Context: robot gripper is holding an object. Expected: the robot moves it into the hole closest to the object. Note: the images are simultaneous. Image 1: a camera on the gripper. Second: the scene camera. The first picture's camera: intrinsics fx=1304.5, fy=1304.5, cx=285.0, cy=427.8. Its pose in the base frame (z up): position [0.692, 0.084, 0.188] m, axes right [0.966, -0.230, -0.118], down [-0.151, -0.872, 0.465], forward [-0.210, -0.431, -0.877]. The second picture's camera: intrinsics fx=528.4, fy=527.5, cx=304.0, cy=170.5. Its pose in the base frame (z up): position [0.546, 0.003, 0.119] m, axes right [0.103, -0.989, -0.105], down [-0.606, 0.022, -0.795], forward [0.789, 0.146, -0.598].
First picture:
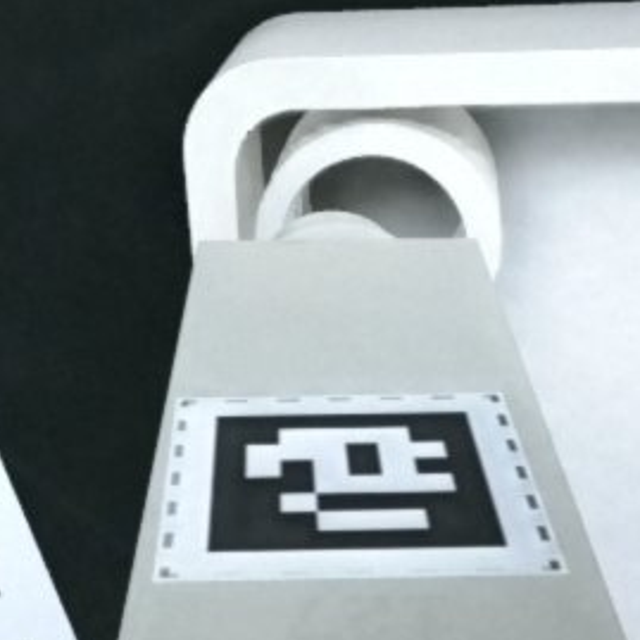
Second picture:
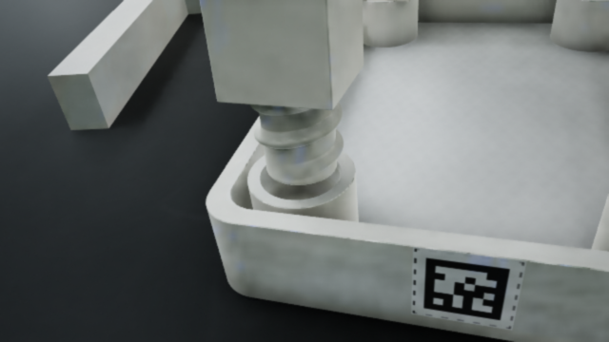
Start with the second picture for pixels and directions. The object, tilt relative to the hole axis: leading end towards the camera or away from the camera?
Towards
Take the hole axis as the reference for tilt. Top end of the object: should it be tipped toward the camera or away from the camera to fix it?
toward
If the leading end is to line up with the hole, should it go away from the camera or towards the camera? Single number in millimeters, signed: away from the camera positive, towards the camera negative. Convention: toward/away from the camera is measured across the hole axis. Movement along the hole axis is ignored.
5.8
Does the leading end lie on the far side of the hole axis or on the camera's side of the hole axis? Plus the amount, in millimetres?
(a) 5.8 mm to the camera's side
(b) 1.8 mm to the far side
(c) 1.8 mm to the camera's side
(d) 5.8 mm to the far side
a
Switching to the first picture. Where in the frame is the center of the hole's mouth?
(373, 245)
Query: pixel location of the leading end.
(331, 282)
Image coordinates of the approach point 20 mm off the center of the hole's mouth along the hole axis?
(363, 303)
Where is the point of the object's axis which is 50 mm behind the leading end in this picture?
(343, 471)
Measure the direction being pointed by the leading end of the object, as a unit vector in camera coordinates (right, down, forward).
[0.01, -0.46, 0.89]
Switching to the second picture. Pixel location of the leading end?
(302, 168)
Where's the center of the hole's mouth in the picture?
(300, 173)
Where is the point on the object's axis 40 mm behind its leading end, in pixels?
(289, 29)
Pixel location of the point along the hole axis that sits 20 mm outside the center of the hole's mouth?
(292, 116)
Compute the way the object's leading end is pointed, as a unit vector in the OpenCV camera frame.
[0.08, 0.86, 0.51]
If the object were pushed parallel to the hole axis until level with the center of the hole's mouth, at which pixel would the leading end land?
(304, 184)
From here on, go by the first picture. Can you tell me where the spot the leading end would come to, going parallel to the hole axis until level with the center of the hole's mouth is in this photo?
(335, 266)
